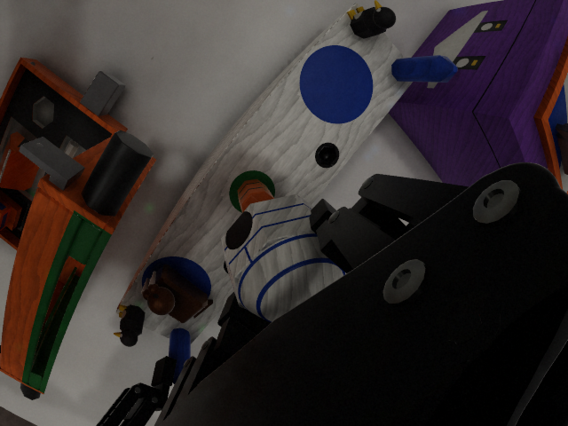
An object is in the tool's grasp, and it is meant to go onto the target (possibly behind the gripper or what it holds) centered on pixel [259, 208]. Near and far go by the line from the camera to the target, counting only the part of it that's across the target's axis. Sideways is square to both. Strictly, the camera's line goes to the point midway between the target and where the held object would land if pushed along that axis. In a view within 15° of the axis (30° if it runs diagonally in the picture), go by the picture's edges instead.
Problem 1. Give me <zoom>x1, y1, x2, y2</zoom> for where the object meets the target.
<zoom>210, 150, 360, 300</zoom>
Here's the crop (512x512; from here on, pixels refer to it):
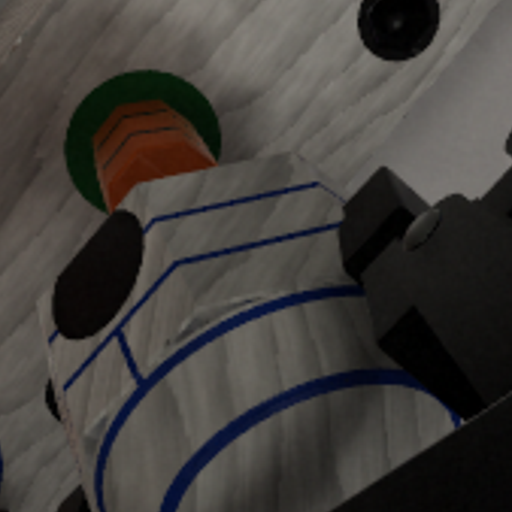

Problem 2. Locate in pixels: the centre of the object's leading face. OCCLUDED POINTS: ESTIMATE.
(221, 314)

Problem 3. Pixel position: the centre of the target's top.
(167, 198)

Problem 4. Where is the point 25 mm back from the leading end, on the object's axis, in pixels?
(313, 487)

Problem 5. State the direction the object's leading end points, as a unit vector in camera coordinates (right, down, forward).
[-0.35, -0.55, 0.76]

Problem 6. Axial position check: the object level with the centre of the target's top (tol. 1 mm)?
no

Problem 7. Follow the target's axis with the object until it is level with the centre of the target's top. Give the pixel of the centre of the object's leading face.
(174, 215)

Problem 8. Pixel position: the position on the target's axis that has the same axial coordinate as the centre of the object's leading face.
(212, 295)

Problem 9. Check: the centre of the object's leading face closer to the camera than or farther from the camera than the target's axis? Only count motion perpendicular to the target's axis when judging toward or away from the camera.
farther

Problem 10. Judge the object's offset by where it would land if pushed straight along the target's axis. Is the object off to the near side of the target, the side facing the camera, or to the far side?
far

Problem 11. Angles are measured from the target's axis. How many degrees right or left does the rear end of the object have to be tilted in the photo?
2° left.

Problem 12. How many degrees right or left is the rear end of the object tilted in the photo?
2° right.

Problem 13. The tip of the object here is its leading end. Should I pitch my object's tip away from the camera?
Yes.

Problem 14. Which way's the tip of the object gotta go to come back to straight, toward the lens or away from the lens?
Away
